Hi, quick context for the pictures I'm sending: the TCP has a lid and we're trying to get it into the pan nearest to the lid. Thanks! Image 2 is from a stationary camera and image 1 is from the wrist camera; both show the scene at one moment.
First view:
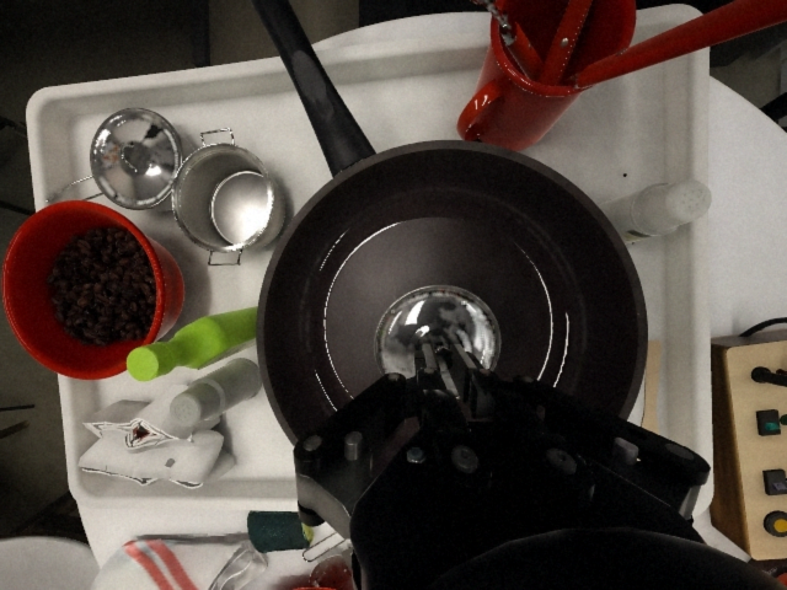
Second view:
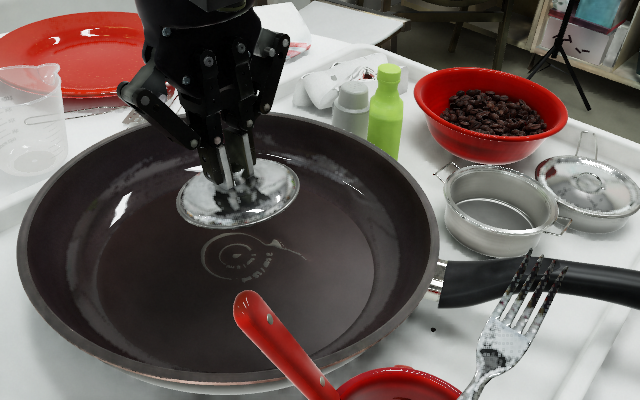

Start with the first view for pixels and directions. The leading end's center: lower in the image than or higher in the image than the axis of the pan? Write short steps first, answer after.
Leading end at [436, 346], pan at [438, 337]
Gap along the axis ≈ 12.9 mm
Pushed straight in, it lands at [434, 341]
Its miss has a component of 4.1 px down in the image
Scale that way ≈ 1.22 px/mm
Offset = 4.1 / 1.22 = 3.4 mm
=> lower
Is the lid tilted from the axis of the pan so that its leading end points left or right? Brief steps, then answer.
Leading end at [436, 346]
20 mm back along its center line: [441, 358]
If it were straight, that would be at [439, 353]
The difference has a component of 1.9 px right
At about 1.51 px/mm, that's 1.9 / 1.51 = 1.3 mm
Its rear end leans asin(1.3 / 20) = 4° that way, so its leading end points left
=> left
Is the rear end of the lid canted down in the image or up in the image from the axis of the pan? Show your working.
Leading end at [436, 346]
20 mm back along its center line: [441, 358]
If it were straight, that would be at [439, 353]
The difference has a component of 4.6 px down in the image
At about 1.47 px/mm, that's 4.6 / 1.47 = 3.1 mm
Its rear end leans asin(3.1 / 20) = 9° that way, so its leading end points up in the image
=> down
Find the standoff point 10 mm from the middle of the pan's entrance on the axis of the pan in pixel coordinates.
[440, 340]
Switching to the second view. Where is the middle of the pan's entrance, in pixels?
[238, 209]
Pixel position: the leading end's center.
[238, 192]
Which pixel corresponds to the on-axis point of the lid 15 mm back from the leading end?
[235, 176]
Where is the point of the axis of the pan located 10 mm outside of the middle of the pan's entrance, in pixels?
[238, 199]
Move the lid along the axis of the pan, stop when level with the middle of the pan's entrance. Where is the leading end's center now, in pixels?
[238, 205]
